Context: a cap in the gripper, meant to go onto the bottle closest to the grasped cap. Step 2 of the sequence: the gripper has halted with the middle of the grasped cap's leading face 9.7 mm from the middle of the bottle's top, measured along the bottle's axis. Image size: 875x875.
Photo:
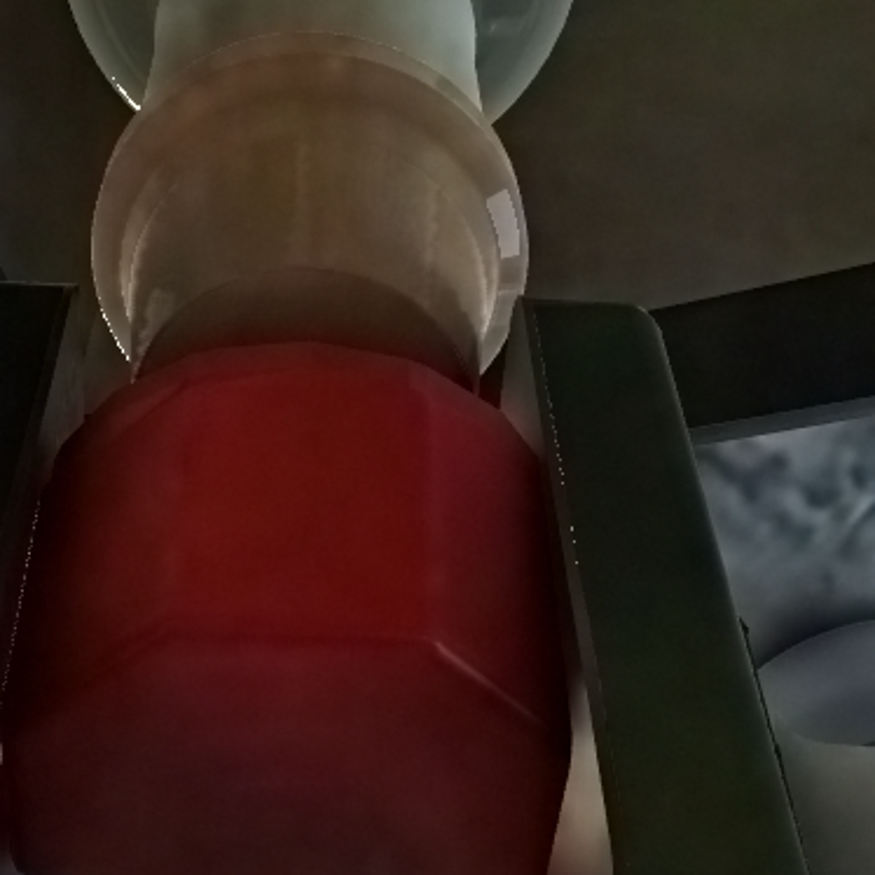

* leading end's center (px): [300, 534]
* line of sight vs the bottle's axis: 32 degrees

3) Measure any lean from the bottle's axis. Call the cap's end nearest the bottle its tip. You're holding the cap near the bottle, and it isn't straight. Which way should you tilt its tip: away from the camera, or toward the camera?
away

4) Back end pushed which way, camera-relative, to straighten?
Toward the camera.
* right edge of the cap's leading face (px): [562, 545]
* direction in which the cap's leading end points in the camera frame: [0.05, -0.61, 0.79]
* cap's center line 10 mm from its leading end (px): [294, 715]
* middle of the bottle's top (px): [302, 422]
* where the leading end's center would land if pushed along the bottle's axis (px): [304, 422]
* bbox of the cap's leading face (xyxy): [43, 340, 559, 696]
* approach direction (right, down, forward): [0.05, -0.41, 0.91]
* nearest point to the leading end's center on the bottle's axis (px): [298, 533]
